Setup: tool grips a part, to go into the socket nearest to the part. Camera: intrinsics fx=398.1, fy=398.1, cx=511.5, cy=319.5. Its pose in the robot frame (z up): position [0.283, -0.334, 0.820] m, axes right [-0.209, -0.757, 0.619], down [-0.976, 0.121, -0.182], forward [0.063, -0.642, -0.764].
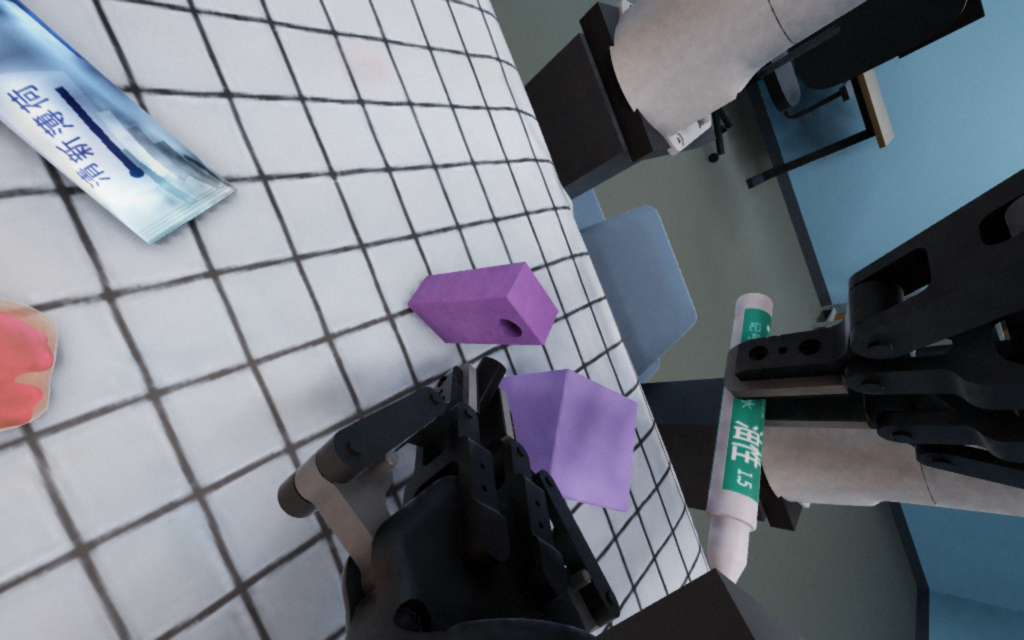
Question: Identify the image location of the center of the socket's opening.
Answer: [508, 328]

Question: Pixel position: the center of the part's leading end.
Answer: [493, 364]

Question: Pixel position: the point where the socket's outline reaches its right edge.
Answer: [521, 334]

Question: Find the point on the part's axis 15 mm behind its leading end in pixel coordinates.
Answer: [480, 388]

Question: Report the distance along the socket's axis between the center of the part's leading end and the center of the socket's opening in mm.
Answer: 21 mm

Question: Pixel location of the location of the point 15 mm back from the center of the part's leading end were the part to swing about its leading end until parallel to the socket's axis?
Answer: [481, 389]

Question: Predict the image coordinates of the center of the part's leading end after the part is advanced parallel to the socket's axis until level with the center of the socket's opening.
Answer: [509, 333]

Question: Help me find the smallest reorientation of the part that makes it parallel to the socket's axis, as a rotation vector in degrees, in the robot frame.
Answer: [1, 1, 1]

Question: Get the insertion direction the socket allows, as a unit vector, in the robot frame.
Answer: [0.70, -0.71, 0.00]

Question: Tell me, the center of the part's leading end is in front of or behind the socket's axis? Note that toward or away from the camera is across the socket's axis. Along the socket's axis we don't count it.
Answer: behind

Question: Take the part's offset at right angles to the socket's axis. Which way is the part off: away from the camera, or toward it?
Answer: away

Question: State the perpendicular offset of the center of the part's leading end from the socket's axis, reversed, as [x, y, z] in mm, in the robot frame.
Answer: [2.5, 2.5, 3.1]

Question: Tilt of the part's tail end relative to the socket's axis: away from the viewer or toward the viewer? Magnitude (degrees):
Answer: away, 1°

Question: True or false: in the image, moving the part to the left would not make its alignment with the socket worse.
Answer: True

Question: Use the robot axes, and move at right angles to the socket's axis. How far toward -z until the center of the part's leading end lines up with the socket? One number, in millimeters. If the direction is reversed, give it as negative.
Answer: -3

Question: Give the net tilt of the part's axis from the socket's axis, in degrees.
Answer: 1°
